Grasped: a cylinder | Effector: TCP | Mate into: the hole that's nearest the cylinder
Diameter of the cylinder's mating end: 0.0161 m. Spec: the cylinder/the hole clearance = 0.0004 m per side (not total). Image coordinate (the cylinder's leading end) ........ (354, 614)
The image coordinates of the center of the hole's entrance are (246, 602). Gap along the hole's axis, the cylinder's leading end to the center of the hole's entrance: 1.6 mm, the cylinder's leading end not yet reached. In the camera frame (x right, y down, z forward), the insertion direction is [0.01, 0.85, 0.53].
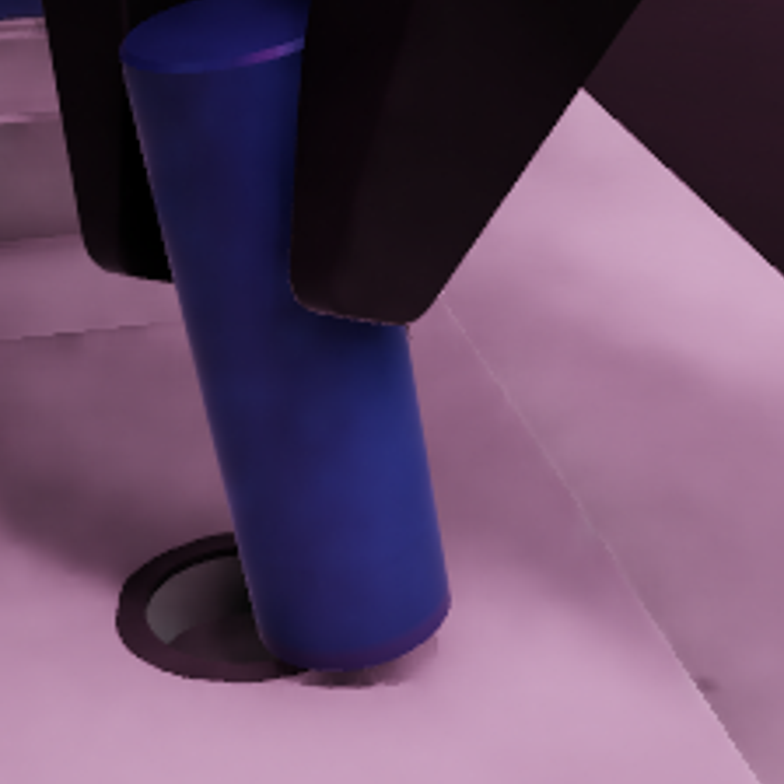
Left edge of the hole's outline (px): (144, 605)
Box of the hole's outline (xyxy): [144, 546, 347, 663]
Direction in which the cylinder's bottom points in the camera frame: [0.16, 0.83, 0.53]
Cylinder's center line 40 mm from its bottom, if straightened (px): (349, 146)
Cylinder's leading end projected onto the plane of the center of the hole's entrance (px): (355, 630)
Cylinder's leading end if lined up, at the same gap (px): (245, 586)

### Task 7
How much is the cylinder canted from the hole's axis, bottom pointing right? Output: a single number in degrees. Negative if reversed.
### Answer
9

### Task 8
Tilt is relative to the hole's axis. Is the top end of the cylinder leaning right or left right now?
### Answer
Left

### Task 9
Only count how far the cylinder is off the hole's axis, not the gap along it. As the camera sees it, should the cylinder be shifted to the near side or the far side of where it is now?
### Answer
the far side

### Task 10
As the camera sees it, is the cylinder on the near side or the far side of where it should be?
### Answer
the near side

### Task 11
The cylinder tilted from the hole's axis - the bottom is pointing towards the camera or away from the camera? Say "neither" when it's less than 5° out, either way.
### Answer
neither

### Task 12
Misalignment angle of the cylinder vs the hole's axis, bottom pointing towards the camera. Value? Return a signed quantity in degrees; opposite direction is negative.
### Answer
0

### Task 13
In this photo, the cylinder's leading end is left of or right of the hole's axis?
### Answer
Right

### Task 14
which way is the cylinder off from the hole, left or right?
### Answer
right
